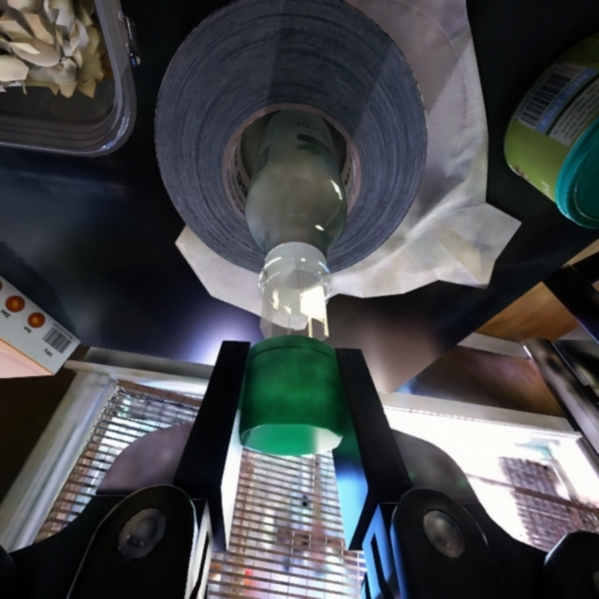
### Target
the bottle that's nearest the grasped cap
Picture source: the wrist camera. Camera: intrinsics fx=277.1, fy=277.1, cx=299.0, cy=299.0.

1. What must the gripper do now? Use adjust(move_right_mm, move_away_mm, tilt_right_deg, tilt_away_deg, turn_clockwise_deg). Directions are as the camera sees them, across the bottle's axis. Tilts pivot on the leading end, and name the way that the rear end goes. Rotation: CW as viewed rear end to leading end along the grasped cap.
adjust(0.7, -0.7, 0, 1, 0)
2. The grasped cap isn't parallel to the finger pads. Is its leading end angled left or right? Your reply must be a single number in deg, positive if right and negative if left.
0
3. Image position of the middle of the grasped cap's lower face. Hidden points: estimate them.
[292, 361]
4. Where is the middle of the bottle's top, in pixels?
[294, 332]
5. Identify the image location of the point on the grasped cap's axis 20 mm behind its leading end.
[290, 438]
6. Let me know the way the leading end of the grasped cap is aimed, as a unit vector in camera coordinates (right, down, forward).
[0.00, -0.72, 0.69]
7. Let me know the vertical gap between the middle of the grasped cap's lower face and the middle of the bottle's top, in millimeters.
9.6 mm
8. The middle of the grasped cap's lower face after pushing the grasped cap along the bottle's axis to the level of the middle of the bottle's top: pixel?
[292, 333]
